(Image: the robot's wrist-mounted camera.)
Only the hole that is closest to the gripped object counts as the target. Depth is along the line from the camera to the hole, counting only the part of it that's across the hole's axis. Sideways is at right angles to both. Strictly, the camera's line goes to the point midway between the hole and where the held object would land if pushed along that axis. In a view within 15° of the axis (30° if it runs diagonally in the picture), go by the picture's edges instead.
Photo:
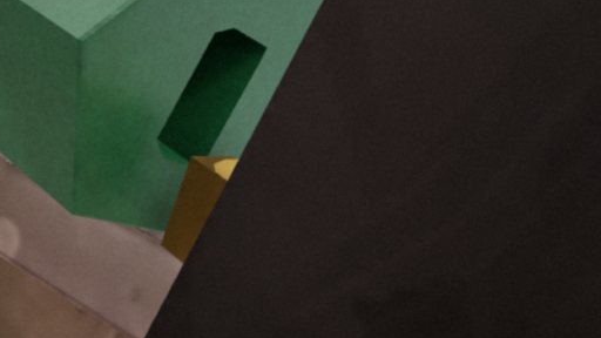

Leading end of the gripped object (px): (196, 200)
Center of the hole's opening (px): (210, 98)
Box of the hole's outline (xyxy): [159, 30, 266, 169]
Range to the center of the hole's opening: 19.0 cm
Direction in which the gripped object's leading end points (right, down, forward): [-0.72, -0.48, 0.51]
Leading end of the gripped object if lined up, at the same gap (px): (244, 121)
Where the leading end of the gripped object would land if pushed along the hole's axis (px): (163, 175)

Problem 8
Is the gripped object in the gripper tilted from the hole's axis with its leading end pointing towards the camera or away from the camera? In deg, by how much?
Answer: 2° away

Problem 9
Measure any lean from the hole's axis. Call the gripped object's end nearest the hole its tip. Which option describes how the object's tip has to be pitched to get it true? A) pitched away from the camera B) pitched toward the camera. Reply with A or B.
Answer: B

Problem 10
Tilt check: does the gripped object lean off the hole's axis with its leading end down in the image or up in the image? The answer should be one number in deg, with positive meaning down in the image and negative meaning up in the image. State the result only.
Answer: 0

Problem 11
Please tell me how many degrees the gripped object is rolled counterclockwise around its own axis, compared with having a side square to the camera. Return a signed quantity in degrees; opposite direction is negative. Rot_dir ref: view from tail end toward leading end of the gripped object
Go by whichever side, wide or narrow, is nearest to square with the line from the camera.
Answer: 28

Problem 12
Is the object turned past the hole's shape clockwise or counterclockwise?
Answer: counterclockwise

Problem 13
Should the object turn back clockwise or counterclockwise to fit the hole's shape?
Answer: clockwise
